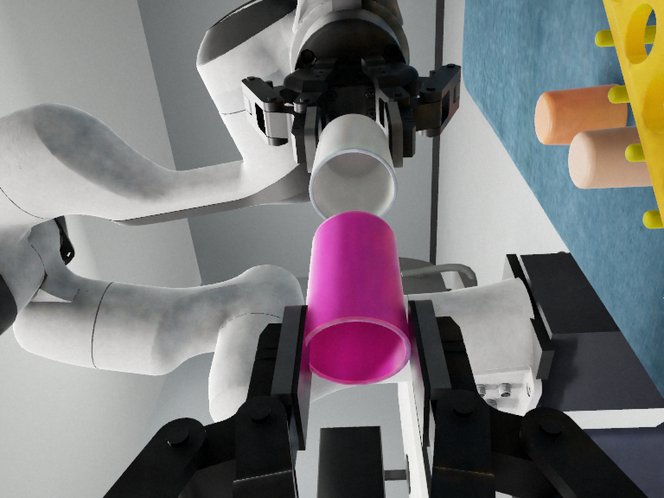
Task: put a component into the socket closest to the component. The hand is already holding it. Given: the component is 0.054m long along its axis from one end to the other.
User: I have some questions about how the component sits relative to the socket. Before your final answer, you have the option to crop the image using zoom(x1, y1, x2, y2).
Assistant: zoom(180, 40, 510, 370)
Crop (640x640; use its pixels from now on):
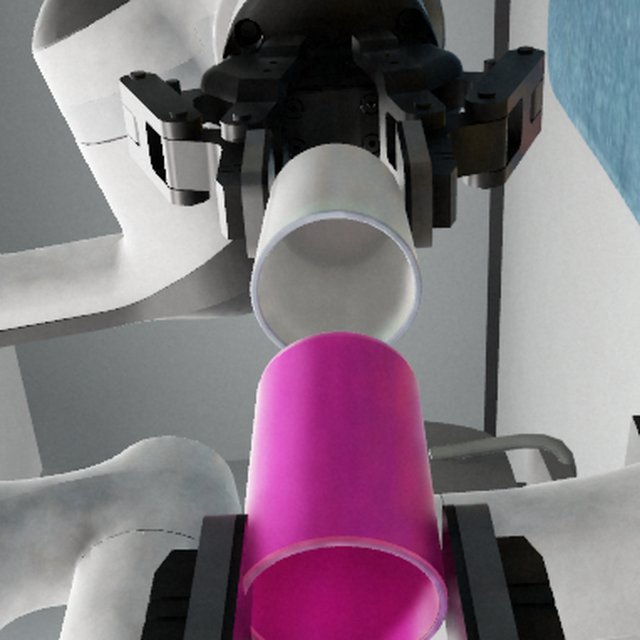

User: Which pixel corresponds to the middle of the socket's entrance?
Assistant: (336, 292)

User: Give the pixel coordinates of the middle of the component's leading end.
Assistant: (337, 383)

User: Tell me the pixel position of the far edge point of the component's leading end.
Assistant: (340, 435)

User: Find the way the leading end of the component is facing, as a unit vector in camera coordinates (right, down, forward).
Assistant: [0.00, -0.68, 0.73]

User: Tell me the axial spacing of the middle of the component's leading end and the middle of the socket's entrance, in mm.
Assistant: 31.4 mm

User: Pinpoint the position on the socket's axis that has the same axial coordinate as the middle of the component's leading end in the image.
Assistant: (339, 365)

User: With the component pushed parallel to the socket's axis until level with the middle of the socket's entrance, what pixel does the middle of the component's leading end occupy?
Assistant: (334, 308)

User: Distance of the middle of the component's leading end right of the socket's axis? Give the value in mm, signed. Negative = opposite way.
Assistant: -0.5

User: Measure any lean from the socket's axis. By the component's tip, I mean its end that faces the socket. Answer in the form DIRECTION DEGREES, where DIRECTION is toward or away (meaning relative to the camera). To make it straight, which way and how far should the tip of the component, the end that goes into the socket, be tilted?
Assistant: away 11

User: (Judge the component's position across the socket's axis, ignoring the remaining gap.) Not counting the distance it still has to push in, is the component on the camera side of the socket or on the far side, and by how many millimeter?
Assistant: On the far side, 3.7 mm.

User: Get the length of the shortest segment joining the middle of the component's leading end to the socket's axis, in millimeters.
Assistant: 3.7 mm
